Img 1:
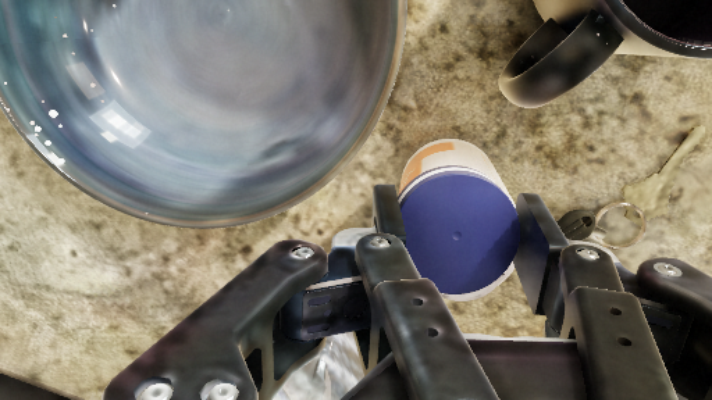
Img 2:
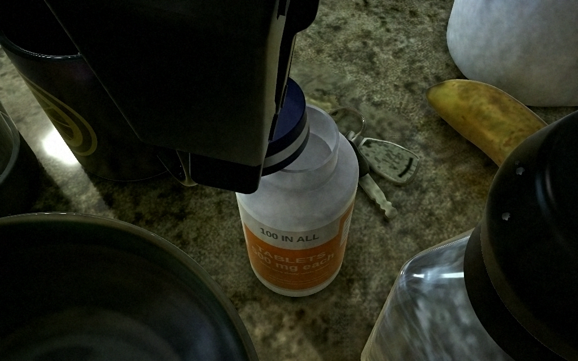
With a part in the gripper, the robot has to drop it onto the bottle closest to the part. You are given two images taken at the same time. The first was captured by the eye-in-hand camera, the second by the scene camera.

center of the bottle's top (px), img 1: [461, 260]
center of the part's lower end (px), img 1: [450, 224]
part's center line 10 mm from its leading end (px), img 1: [455, 232]
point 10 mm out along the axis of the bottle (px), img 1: [463, 272]
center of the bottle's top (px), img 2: [295, 136]
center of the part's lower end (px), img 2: [252, 134]
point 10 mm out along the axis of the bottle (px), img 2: [295, 118]
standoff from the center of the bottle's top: 4.9 mm
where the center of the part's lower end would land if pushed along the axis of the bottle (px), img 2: [253, 142]
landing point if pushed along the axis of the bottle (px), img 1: [449, 220]
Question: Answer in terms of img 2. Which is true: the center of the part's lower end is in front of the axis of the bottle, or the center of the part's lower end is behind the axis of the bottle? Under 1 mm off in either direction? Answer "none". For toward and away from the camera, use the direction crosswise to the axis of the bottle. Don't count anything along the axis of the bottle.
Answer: in front
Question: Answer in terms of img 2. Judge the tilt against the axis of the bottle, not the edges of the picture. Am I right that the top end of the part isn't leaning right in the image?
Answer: Yes
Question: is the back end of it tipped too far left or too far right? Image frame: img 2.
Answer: left
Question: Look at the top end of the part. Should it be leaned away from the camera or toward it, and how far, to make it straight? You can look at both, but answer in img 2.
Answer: Toward the camera, 7 degrees
